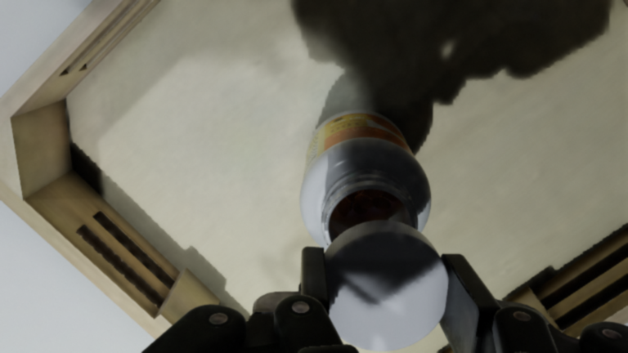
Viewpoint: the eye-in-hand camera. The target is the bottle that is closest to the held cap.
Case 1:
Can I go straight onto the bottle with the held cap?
No. Swing the held cap's tail end 3° left and 3° to the far side, pivoting on its leading end. Move the held cap 4.2 mm to the near side. Then push it straight on.
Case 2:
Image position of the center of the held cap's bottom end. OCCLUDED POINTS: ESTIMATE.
[379, 278]
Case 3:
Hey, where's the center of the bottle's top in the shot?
[370, 228]
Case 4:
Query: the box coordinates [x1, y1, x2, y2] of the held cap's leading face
[317, 219, 441, 333]
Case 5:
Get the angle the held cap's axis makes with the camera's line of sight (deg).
27°
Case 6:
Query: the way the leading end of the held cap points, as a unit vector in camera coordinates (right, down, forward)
[-0.02, -0.25, 0.97]
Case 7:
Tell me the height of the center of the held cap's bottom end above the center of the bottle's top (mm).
31.3 mm
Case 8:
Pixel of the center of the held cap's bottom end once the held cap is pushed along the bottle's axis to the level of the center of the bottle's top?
[372, 238]
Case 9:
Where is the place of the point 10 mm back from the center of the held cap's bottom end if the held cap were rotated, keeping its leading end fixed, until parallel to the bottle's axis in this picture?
[382, 294]
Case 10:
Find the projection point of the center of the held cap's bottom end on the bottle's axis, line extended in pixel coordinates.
[377, 267]
